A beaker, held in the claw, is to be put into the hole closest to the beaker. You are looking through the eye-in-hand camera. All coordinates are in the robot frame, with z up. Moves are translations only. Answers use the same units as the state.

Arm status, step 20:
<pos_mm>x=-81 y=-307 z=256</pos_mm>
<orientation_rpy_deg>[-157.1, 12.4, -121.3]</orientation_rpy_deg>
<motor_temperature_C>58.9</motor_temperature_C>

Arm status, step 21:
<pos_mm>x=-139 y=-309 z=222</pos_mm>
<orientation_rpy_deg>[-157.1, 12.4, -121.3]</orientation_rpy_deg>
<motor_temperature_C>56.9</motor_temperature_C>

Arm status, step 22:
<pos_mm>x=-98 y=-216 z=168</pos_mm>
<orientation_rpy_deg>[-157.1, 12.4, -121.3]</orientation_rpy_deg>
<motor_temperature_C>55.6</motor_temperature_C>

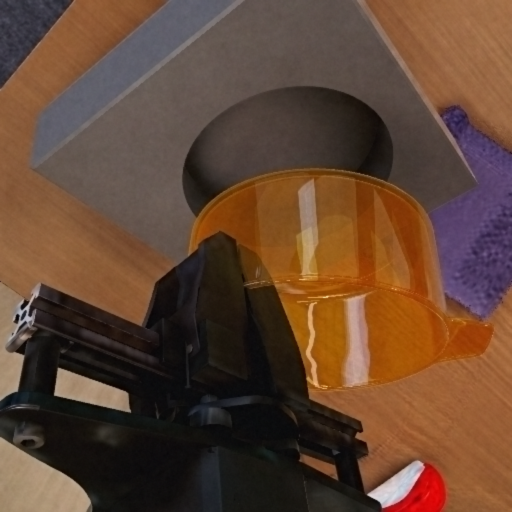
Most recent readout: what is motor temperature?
55.6 C
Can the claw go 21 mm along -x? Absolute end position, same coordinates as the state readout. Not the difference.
x=-119 y=-216 z=168
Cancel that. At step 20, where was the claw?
x=-81 y=-307 z=256
